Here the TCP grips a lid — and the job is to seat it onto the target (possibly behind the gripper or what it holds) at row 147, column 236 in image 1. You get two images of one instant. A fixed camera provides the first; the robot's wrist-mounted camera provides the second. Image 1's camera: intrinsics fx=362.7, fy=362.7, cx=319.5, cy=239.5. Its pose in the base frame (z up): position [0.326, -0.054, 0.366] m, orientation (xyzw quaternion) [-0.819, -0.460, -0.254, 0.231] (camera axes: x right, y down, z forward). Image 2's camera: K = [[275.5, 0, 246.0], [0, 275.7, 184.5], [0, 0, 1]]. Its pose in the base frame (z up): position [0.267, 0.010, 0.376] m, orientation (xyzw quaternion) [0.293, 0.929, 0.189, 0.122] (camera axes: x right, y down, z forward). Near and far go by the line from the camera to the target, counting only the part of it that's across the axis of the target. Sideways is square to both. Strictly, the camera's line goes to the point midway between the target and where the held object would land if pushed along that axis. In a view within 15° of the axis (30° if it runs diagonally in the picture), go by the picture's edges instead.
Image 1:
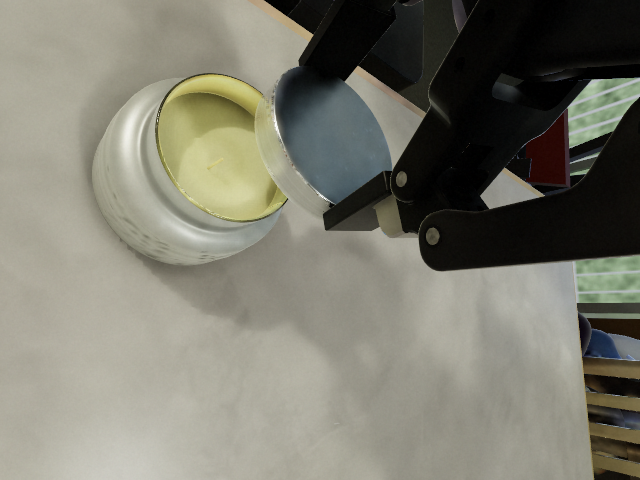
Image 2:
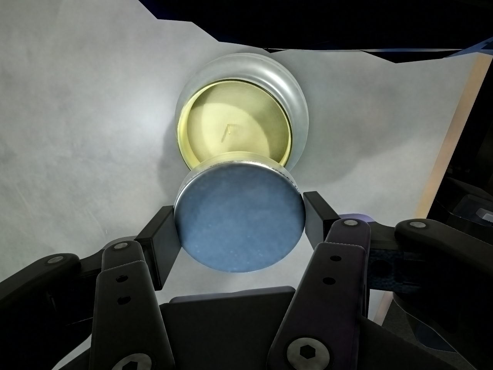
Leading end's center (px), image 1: [320, 152]
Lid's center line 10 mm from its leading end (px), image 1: [336, 140]
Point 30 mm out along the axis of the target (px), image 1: [278, 115]
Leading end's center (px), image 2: [239, 209]
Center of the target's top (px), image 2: [233, 141]
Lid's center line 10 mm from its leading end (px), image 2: [239, 220]
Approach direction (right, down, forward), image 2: [0.12, -0.42, 0.90]
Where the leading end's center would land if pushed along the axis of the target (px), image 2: [242, 199]
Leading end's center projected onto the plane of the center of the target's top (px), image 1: [305, 160]
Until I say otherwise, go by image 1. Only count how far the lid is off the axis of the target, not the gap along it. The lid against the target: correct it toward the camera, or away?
toward the camera
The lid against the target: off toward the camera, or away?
away
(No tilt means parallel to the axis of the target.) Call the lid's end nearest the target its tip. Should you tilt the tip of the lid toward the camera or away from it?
away
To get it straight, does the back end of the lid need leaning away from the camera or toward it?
Toward the camera
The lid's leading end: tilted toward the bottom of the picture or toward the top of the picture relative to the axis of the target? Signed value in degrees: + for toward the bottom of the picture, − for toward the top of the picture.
+6
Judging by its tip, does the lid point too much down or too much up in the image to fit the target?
down
